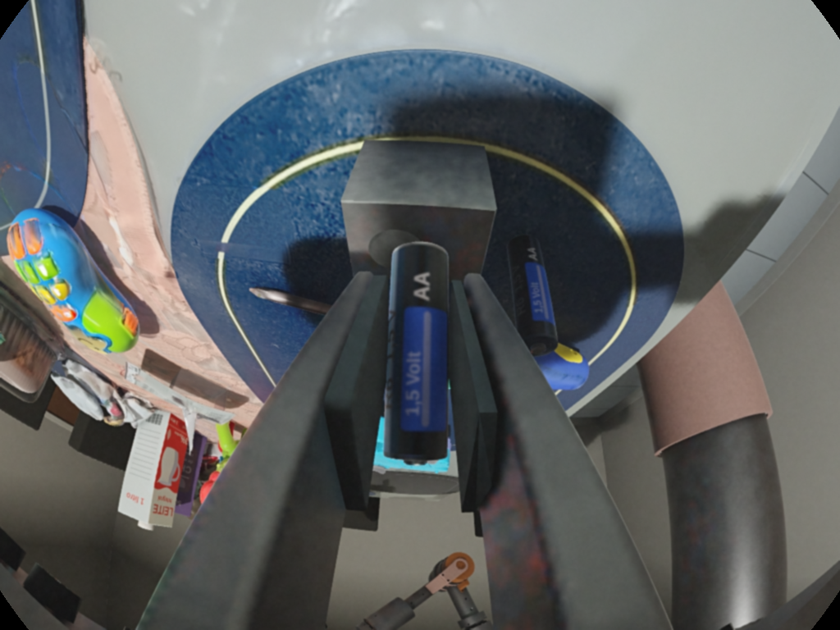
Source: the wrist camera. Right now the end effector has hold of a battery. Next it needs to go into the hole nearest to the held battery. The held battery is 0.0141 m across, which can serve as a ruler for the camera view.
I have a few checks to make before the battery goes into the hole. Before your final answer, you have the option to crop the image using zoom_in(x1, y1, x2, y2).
zoom_in(270, 60, 650, 440)
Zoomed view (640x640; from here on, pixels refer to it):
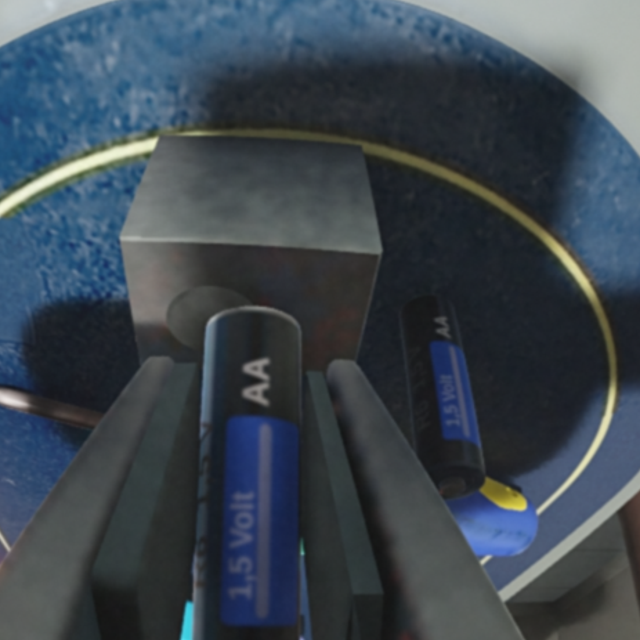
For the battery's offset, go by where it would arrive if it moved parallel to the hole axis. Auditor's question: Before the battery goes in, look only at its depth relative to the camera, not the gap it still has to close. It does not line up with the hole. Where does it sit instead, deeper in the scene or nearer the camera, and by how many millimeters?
Nearer the camera, 7.9 mm
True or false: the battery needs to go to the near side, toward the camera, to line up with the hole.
False
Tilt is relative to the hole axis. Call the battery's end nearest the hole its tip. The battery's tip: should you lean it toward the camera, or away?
away
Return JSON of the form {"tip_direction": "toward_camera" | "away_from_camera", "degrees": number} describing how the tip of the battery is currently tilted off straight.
{"tip_direction": "toward_camera", "degrees": 17}
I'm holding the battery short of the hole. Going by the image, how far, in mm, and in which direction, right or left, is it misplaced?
6.5 mm, right
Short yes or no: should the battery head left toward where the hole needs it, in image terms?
Yes
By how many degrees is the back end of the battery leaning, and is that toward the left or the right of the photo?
3°, toward the right.
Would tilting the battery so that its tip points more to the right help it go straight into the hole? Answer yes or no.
yes
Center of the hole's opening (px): (212, 321)
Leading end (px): (253, 326)
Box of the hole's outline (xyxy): [166, 286, 259, 353]
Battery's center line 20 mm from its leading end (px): (250, 456)
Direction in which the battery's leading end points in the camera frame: [0.02, -0.95, 0.30]
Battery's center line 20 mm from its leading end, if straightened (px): (245, 437)
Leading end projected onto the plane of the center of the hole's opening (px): (256, 290)
